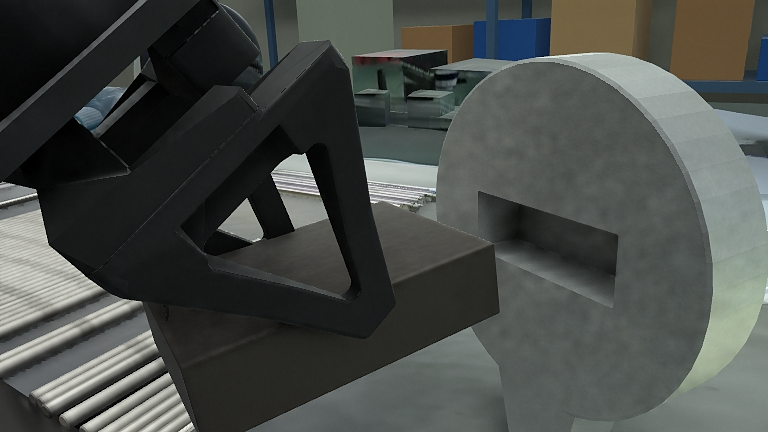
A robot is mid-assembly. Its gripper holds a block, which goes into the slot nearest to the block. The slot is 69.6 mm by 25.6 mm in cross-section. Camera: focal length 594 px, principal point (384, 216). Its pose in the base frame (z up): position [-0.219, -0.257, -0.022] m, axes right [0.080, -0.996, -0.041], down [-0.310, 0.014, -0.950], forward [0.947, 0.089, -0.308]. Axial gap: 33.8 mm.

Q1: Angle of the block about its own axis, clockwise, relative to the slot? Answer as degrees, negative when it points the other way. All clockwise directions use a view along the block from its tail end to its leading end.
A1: -1

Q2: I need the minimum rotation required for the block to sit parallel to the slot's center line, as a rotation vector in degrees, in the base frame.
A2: [5, 3, -1]

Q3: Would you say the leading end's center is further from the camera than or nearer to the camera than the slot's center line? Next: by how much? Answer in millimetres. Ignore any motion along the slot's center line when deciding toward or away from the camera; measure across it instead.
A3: further, 15.8 mm

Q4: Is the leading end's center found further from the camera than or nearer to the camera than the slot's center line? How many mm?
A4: further, 15.8 mm

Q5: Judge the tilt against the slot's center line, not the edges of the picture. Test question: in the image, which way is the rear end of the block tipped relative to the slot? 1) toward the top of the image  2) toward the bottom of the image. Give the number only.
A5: 2

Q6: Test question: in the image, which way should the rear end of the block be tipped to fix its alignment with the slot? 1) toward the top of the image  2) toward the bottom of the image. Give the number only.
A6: 1

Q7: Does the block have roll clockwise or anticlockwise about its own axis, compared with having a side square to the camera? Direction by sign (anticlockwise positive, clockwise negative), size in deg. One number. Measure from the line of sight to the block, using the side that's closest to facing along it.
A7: -27

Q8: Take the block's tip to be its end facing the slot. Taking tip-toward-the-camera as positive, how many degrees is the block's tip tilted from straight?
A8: 2 degrees

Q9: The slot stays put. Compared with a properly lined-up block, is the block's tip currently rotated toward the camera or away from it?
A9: The tip is rotated 2° toward the camera.

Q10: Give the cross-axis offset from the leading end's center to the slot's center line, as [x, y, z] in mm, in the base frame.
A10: [-14.3, -10.0, 0.5]

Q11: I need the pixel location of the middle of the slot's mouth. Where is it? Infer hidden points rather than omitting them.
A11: (537, 242)

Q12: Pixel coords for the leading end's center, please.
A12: (435, 250)

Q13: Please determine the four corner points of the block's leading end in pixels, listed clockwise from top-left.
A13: (383, 199), (495, 242), (501, 313), (391, 255)

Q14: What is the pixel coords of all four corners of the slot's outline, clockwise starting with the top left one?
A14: (478, 190), (618, 234), (613, 308), (478, 248)

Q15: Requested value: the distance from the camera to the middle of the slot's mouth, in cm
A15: 22.7 cm

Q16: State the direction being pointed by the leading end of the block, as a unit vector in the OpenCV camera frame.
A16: [0.85, -0.28, 0.44]

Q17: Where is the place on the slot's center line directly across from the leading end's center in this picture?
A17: (464, 263)

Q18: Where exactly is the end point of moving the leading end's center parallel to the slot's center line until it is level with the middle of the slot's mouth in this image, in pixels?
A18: (506, 231)
